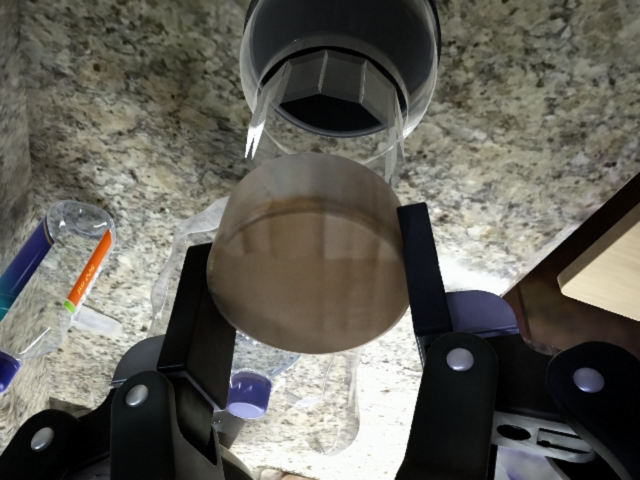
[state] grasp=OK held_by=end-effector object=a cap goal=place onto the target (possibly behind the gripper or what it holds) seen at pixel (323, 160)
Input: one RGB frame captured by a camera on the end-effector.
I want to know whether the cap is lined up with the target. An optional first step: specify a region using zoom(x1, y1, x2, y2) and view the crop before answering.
zoom(160, 0, 510, 350)
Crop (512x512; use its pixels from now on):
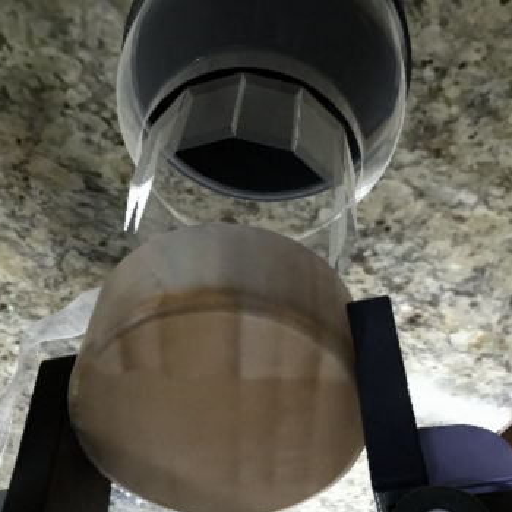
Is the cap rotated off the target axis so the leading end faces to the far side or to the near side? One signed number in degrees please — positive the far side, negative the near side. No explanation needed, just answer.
7
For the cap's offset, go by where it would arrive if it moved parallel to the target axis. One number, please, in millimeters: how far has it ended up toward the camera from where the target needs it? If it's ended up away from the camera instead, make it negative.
-13.9 mm
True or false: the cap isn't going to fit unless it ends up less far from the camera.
True
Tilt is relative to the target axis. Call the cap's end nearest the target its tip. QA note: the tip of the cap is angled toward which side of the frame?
Left
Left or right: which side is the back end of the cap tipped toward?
Right
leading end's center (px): (226, 339)
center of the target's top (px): (238, 234)
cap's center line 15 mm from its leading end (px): (221, 393)
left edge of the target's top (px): (123, 216)
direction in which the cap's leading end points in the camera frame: [0.04, -0.62, 0.78]
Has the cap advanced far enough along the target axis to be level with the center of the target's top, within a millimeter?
no
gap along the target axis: 14.0 mm
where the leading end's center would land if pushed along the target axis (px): (233, 291)
